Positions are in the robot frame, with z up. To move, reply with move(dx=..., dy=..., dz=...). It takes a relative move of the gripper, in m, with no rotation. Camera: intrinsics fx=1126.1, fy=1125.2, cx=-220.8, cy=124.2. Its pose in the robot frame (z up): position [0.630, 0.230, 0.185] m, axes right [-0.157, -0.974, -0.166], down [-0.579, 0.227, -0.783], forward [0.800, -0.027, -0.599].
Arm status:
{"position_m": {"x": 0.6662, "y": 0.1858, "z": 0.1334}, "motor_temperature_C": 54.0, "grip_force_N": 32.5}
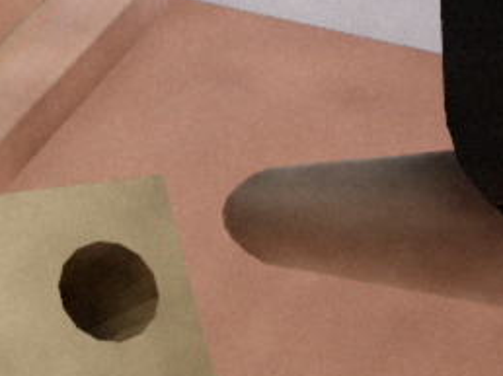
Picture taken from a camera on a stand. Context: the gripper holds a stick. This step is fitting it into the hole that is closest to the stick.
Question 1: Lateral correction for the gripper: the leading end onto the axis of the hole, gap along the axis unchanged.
move(dx=-0.0005, dy=0.0026, dz=0.0000)
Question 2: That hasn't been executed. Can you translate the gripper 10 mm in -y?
move(dx=0.0000, dy=-0.0100, dz=0.0000)
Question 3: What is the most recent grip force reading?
32.5 N
